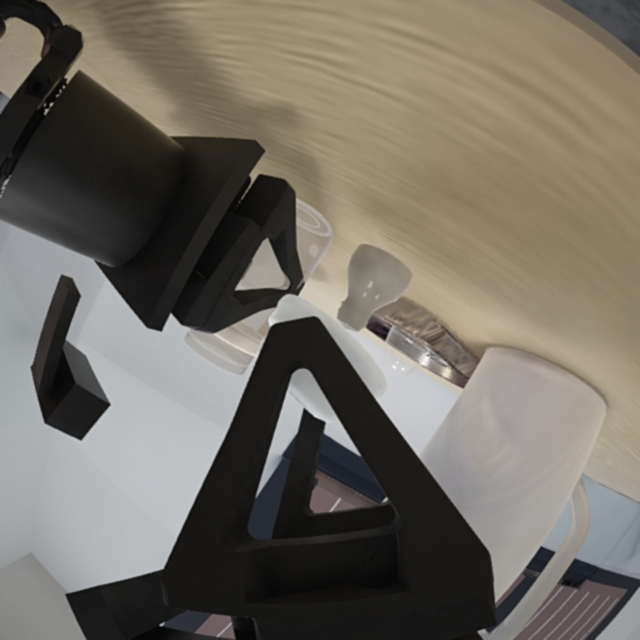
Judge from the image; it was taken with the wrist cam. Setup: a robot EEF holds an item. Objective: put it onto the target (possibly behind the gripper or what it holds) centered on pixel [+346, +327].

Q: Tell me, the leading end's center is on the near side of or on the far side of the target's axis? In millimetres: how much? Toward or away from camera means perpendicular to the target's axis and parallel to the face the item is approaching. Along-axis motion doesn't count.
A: Can't tell exactly from this view: probably between 6.0 mm to the near side and 16.0 mm to the far side. A closer look or another angle would help.
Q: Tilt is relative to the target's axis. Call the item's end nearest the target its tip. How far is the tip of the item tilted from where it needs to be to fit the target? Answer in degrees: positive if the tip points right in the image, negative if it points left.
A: +11.2°
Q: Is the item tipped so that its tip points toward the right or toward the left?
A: Its tip points toward the right.
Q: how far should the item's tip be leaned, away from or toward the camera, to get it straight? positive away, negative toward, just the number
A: -14.0°
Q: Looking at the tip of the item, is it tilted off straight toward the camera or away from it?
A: Away
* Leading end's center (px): [334, 345]
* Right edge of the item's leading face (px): [385, 392]
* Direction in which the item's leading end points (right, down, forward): [0.68, -0.69, 0.26]
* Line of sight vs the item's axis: 76.2°
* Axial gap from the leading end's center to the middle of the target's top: 8.3 mm
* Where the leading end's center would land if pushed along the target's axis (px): [346, 326]
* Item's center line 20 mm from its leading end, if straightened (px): [305, 391]
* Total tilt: 17.9°
